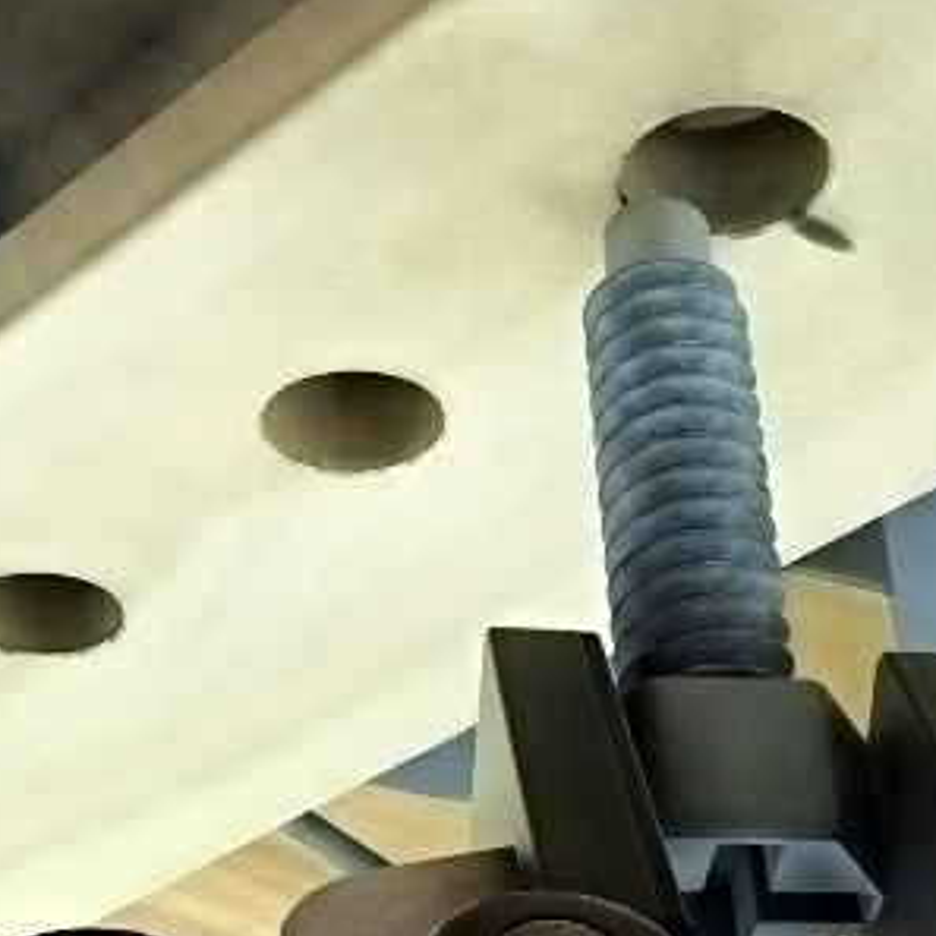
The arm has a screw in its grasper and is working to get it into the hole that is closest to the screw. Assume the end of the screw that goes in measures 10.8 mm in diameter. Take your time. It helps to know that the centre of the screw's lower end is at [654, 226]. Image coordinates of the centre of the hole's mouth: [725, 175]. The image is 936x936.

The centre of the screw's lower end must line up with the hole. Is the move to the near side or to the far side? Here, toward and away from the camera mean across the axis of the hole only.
Near side
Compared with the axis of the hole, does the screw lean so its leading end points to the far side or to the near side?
Far side
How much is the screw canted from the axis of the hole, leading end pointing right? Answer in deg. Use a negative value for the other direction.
-0.6
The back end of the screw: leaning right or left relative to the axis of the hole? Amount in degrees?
Right, 0.6 degrees
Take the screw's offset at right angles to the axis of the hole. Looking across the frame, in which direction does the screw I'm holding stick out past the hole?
To the left.
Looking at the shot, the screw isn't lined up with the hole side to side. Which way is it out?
Left
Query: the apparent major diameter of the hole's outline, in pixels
211 px
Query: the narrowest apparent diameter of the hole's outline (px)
129 px
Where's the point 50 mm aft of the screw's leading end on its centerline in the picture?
[727, 886]
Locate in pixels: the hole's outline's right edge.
[831, 163]
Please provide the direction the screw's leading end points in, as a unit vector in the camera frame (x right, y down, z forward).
[0.00, -0.78, 0.63]
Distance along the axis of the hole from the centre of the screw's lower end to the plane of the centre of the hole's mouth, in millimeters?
2.5 mm
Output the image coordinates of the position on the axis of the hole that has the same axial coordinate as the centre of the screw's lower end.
[728, 203]
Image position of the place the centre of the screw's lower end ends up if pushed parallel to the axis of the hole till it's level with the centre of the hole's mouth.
[651, 198]
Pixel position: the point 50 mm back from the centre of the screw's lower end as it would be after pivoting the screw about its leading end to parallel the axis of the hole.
[720, 900]
